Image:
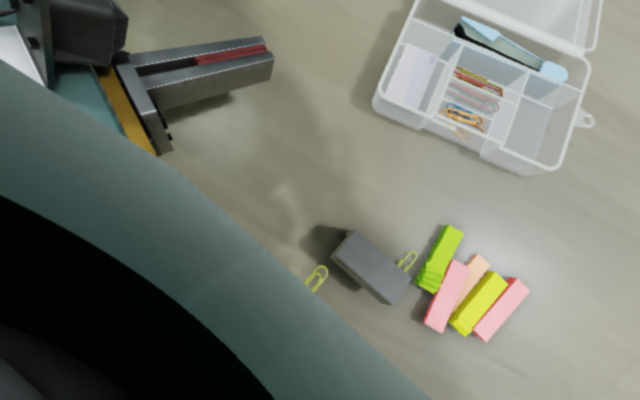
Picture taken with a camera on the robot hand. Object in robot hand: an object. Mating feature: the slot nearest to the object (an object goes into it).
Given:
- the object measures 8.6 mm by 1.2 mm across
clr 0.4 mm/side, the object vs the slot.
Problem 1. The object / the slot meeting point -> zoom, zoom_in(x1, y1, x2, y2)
zoom_in(270, 210, 370, 310)
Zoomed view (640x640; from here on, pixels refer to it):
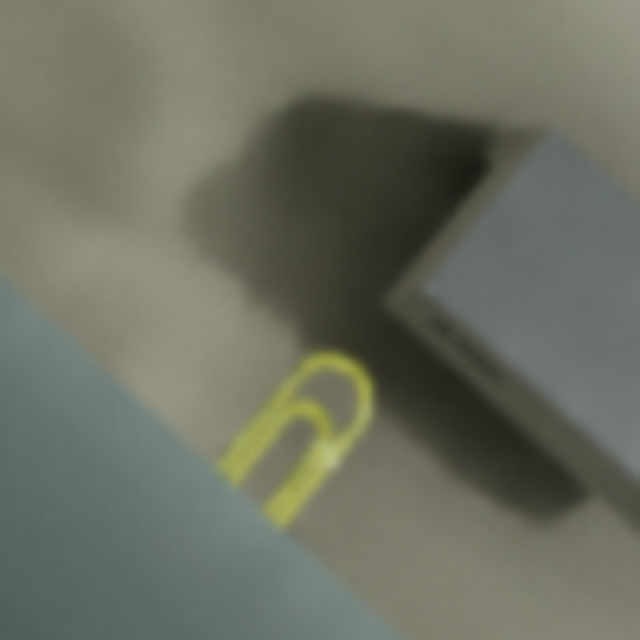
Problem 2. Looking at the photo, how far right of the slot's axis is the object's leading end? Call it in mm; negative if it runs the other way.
-7.6
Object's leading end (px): (356, 363)
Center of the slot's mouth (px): (467, 350)
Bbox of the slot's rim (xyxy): [431, 318, 503, 382]
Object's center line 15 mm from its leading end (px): (255, 486)
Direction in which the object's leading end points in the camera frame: [0.65, -0.72, 0.23]
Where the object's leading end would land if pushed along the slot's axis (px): (410, 297)
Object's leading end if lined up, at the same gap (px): (415, 417)
